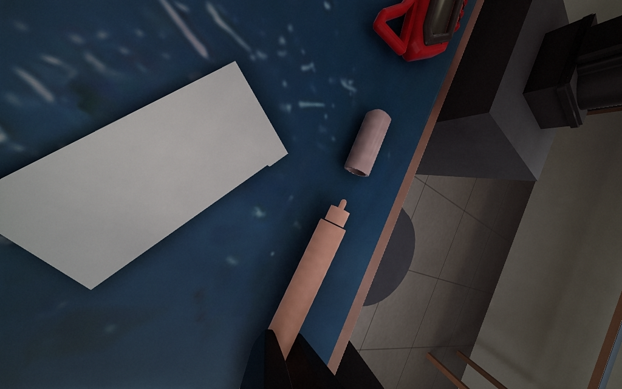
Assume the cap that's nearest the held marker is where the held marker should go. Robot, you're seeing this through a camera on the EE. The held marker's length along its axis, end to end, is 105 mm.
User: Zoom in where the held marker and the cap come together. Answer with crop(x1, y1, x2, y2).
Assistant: crop(280, 150, 420, 290)
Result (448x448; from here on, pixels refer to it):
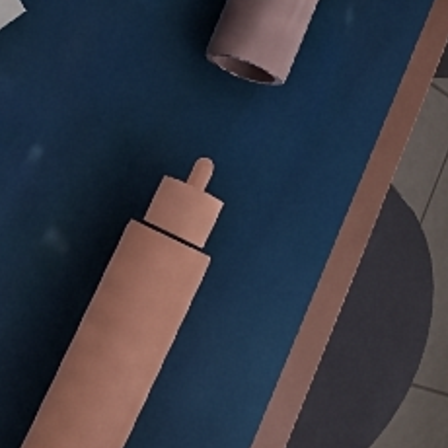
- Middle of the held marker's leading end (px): [207, 158]
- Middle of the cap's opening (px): [243, 69]
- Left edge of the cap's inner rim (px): [212, 57]
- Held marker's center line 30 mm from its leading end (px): [113, 358]
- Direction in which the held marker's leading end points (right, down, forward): [0.44, -0.89, 0.09]
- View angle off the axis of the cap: 77 degrees
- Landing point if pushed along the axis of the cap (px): [247, 63]
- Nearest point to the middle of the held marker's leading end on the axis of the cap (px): [206, 160]
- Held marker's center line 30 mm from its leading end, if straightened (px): [125, 359]

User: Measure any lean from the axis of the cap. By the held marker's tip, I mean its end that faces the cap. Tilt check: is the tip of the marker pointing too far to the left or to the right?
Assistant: right

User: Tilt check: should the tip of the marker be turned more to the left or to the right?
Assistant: left

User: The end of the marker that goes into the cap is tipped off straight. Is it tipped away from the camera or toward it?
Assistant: away

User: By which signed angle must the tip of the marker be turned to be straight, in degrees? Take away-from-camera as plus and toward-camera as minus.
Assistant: -4°
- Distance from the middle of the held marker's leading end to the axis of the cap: 4 mm
